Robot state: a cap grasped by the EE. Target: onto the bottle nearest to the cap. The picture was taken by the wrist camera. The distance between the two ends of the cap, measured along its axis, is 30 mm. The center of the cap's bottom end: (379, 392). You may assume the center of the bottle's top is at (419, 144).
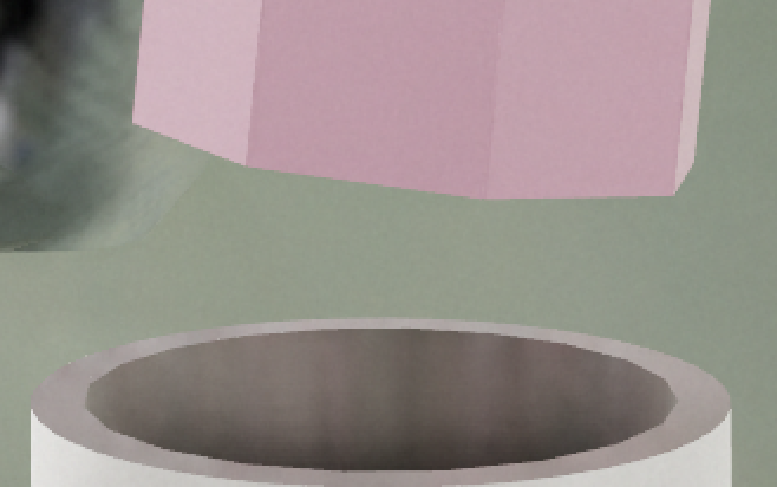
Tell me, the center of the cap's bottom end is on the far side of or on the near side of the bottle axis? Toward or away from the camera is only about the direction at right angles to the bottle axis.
far side

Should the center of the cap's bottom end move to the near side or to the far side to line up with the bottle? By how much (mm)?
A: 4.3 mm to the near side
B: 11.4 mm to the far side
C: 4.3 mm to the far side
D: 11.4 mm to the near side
A

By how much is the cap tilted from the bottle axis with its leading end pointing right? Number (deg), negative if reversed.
-6

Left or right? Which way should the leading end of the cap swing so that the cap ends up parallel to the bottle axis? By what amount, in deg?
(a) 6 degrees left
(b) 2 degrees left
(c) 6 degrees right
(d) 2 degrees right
c

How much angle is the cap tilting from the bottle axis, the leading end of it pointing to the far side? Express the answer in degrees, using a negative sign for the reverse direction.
0

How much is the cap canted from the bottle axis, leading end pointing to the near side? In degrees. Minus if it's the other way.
0
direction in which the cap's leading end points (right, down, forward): [0.00, -1.00, -0.01]
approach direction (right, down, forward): [0.09, -1.00, -0.01]
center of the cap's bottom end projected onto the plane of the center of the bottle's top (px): (405, 123)
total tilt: 6 degrees
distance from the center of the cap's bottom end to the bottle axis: 4.3 mm
